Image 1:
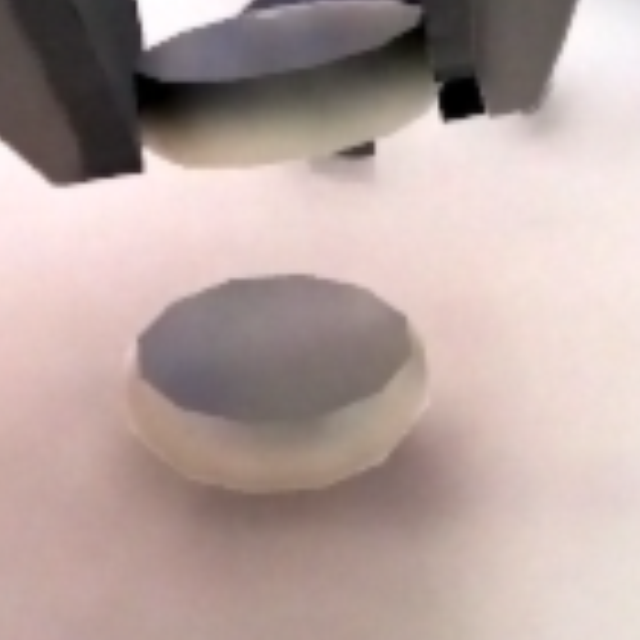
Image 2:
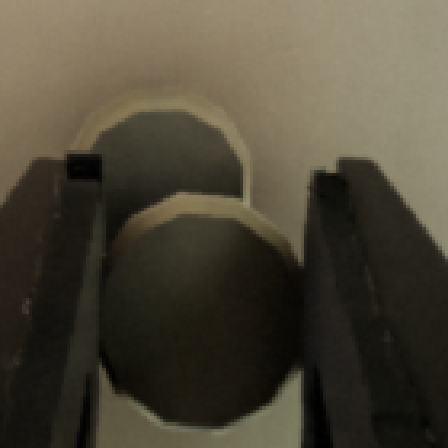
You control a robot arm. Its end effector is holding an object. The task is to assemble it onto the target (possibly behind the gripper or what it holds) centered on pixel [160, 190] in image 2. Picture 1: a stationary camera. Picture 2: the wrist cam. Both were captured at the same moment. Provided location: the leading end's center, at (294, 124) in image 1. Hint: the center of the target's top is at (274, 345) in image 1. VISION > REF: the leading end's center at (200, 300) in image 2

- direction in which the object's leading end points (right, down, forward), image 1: [0.16, 0.94, 0.30]
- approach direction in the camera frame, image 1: [0.02, 0.85, 0.53]
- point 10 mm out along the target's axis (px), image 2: (172, 250)
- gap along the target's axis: 14 mm
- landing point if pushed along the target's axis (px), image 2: (179, 210)
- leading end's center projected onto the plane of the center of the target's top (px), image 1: (308, 361)

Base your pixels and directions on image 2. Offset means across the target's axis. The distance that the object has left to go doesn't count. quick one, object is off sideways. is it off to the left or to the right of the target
to the right

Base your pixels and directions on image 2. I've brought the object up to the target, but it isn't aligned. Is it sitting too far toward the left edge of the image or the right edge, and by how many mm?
The right edge, 1 mm

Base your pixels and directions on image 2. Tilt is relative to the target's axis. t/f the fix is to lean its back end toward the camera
false

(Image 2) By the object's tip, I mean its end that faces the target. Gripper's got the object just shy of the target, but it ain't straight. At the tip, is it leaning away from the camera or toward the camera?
Away

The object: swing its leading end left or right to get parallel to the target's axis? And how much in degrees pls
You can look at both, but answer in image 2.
3.3° left

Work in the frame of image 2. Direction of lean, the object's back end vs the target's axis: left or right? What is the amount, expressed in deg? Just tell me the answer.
3.3° left

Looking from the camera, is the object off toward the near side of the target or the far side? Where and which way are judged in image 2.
Far side

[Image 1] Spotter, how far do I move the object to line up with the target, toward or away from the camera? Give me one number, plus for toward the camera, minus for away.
-2 mm

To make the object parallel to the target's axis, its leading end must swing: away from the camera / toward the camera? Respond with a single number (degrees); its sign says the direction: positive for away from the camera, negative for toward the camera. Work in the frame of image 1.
14.4

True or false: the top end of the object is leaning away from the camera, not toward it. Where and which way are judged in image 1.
True
